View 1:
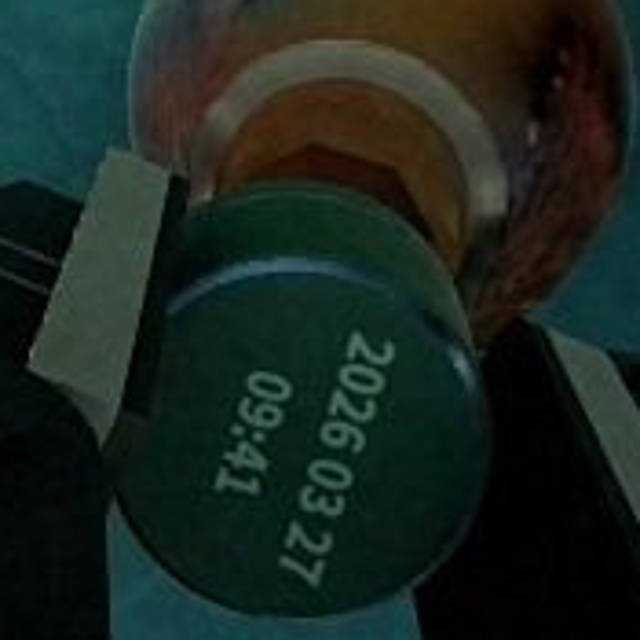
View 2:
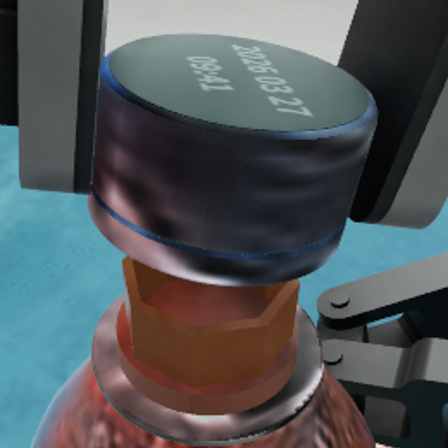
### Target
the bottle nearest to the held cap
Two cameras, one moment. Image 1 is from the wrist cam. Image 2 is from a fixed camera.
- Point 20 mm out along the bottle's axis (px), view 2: [213, 132]
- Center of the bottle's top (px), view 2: [207, 270]
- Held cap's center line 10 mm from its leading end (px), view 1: [293, 407]
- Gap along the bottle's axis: 1.24 cm
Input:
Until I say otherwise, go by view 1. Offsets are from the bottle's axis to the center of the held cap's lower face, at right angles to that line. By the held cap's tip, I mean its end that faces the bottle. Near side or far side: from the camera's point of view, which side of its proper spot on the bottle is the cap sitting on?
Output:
Far side
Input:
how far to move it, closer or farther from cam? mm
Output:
closer, 3.7 mm
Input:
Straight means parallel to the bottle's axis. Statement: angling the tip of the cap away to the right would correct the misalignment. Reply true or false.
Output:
true
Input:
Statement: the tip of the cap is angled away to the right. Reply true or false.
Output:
false
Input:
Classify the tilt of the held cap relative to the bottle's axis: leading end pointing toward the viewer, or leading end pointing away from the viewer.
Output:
Away
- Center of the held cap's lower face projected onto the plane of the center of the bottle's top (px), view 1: [309, 285]
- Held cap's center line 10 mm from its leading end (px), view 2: [228, 127]
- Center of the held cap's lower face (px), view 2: [213, 208]
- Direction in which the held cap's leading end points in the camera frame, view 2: [-0.11, 0.81, 0.57]
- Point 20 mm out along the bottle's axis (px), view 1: [299, 349]
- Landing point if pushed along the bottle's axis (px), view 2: [209, 289]
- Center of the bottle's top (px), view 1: [326, 250]
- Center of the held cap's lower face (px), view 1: [292, 346]
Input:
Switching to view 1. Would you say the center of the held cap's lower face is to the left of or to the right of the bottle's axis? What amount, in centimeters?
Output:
0.06 cm left
